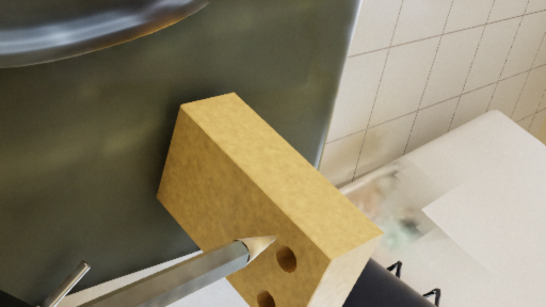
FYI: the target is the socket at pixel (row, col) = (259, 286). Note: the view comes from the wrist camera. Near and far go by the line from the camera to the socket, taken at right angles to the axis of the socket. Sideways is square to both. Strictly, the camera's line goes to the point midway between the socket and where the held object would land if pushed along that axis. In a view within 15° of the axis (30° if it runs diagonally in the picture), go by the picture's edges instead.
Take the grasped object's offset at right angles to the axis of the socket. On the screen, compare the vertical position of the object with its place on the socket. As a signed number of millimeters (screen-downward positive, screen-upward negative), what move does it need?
+6.4 mm
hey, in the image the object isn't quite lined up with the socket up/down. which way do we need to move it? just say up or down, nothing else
down
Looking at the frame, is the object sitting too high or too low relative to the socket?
Too high
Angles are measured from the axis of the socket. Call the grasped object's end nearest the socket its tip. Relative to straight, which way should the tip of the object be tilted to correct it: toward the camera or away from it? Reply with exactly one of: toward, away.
toward
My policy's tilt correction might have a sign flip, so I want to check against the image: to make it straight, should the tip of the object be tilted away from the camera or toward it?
The tip should be tilted toward the camera.
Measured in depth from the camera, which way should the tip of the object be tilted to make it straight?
Toward the camera
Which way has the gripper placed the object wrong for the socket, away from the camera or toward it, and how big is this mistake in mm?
Toward the camera, 8.9 mm.
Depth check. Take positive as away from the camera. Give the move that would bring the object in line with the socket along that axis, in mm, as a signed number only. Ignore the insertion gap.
+8.9
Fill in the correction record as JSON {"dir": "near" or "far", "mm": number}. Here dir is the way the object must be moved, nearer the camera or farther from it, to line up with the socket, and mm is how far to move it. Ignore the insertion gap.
{"dir": "far", "mm": 8.9}
